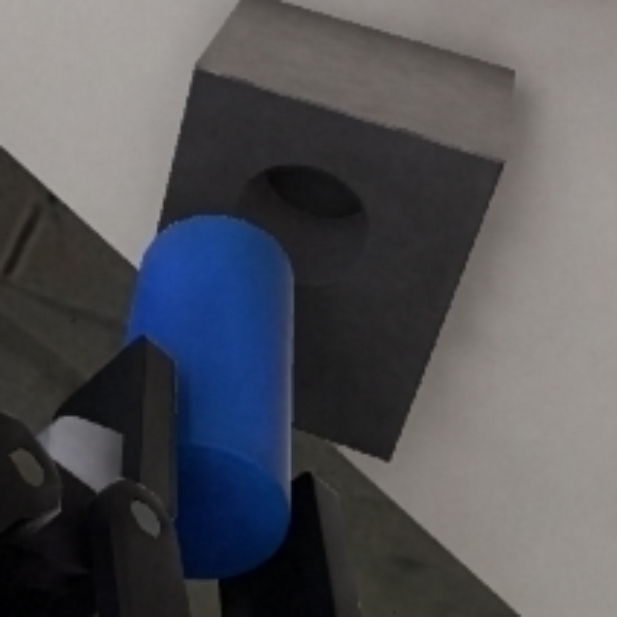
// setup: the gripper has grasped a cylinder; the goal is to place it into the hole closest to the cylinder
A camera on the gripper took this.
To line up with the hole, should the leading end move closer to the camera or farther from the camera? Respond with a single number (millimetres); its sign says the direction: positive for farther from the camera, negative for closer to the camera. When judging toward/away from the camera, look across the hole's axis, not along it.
+3
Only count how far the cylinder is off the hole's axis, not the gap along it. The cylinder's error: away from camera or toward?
Toward the camera.
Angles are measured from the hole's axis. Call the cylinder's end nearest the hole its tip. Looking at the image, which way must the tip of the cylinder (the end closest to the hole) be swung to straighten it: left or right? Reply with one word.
right
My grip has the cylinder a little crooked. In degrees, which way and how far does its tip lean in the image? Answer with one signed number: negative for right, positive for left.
11.9°
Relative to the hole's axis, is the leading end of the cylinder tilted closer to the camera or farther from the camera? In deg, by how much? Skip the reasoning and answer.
0.3° closer
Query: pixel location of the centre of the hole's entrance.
(299, 226)
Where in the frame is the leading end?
(215, 278)
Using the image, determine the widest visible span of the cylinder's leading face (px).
153
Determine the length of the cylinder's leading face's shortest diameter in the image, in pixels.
122
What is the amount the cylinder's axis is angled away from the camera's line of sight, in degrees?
37.1
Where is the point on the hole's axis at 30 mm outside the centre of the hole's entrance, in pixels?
(270, 301)
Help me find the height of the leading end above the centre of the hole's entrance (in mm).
35
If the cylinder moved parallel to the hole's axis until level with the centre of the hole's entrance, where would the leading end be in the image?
(256, 193)
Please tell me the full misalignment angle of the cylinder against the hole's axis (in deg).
11.9
